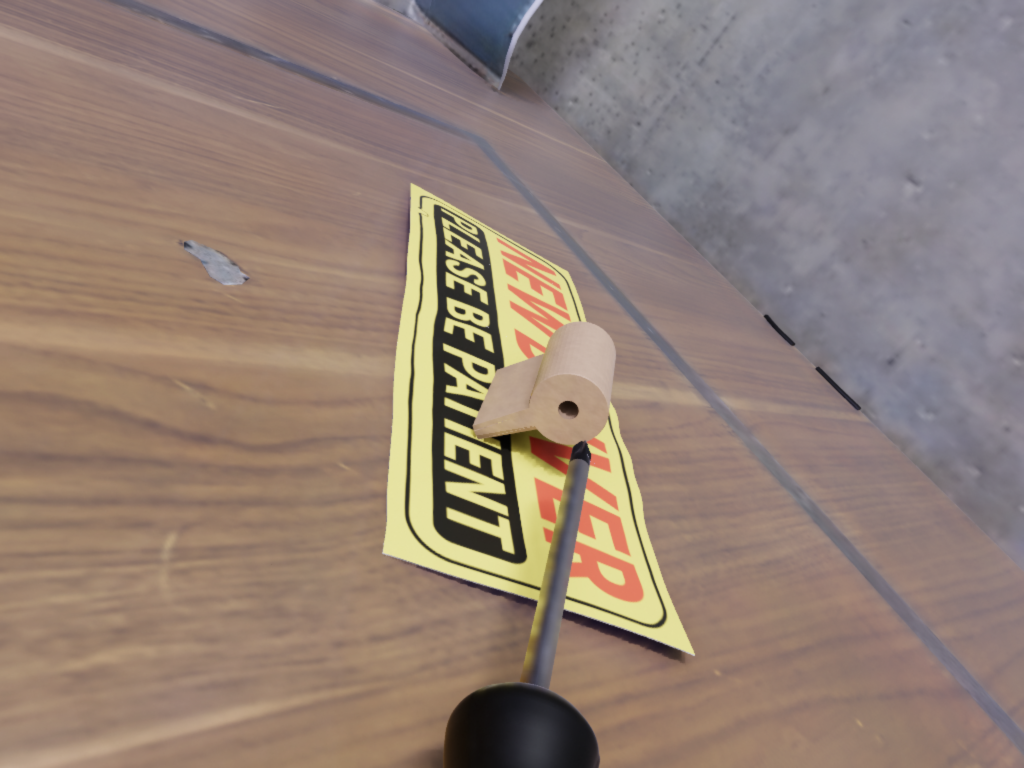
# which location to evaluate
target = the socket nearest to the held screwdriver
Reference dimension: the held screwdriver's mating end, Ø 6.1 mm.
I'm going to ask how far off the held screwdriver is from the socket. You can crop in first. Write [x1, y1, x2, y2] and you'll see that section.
[530, 390, 660, 520]
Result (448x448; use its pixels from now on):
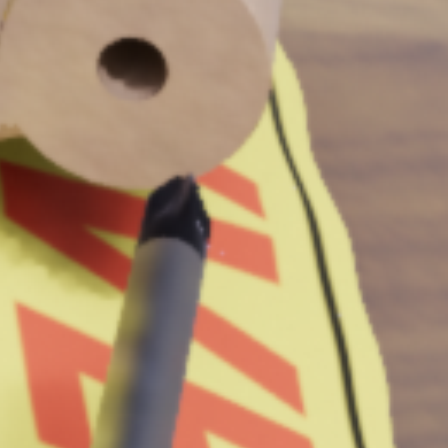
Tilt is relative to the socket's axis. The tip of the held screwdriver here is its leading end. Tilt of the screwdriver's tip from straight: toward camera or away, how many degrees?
Toward, 2.2°
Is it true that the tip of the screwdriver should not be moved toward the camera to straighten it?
Yes
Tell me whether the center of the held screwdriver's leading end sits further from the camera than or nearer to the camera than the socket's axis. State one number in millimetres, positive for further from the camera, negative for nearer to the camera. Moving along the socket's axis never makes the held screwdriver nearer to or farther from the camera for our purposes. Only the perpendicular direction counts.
-1.3
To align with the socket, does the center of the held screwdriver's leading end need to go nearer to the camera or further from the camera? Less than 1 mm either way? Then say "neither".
further
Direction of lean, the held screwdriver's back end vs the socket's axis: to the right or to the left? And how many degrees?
left, 1.0°
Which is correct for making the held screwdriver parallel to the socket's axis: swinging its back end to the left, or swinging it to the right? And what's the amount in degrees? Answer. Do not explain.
right, 1.0°
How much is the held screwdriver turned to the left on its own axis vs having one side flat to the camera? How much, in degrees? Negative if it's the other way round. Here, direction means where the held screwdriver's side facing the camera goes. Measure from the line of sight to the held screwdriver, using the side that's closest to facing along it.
27.1
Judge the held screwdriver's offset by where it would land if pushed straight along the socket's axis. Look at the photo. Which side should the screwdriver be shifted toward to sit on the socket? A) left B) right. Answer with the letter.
A
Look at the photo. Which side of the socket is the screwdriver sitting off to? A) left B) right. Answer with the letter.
B
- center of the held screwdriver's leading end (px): (185, 180)
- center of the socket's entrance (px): (132, 69)
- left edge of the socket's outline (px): (96, 62)
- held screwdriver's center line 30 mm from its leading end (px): (144, 379)
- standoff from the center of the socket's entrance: 21.0 mm
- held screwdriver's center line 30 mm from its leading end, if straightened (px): (153, 368)
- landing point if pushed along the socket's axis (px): (204, 71)
